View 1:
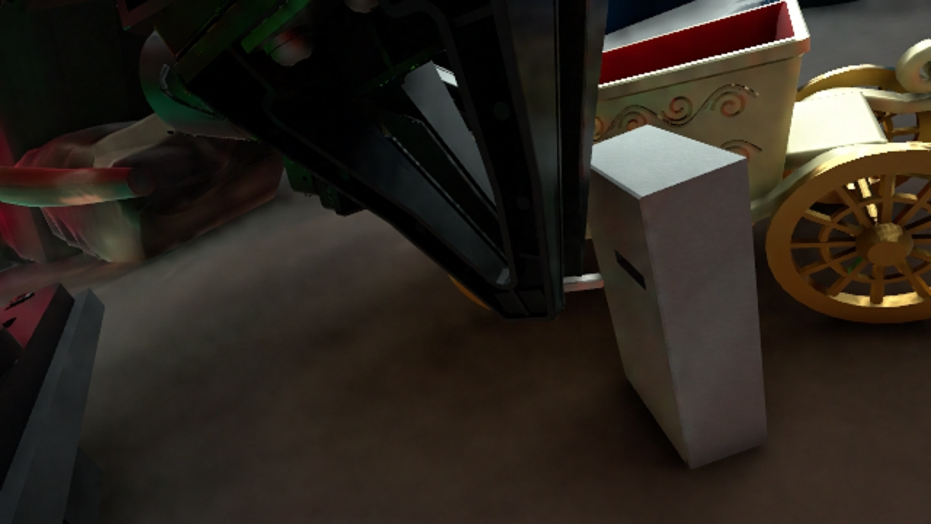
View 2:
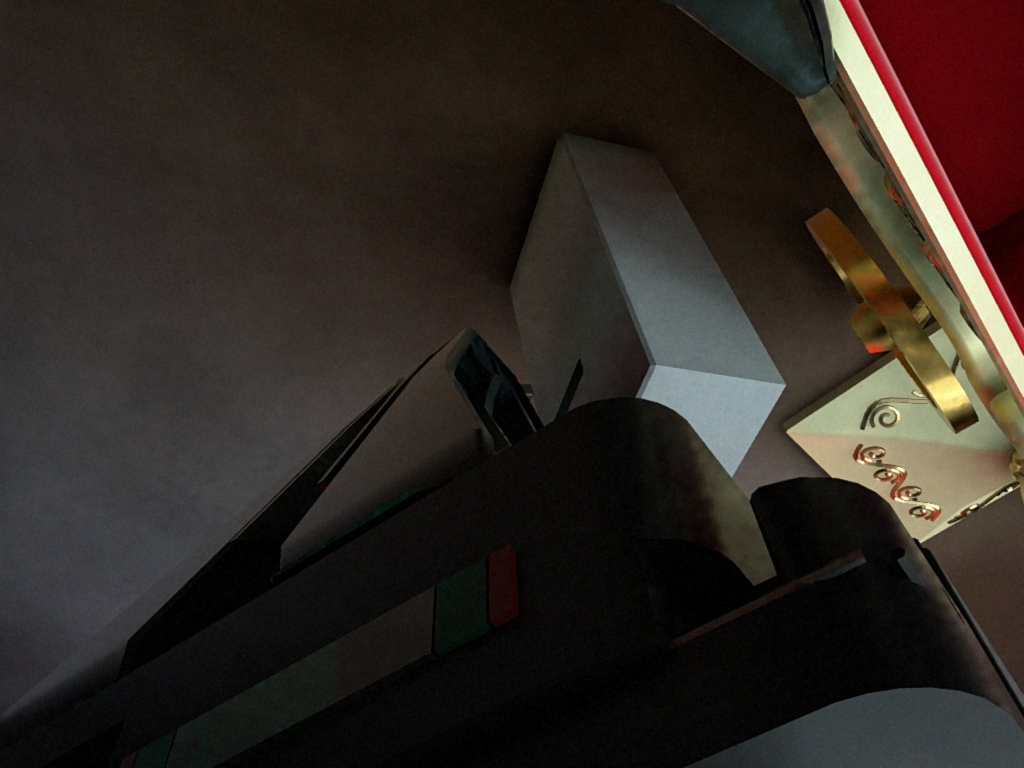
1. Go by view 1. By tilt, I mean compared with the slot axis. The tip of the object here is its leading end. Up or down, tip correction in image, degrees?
Up 13°

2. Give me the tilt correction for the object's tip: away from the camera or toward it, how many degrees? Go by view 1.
Toward the camera, 5°

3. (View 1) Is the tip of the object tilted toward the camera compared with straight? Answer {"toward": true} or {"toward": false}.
{"toward": false}

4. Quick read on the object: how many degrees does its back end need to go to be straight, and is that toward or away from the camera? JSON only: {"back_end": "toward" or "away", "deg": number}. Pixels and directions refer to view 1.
{"back_end": "away", "deg": 5}
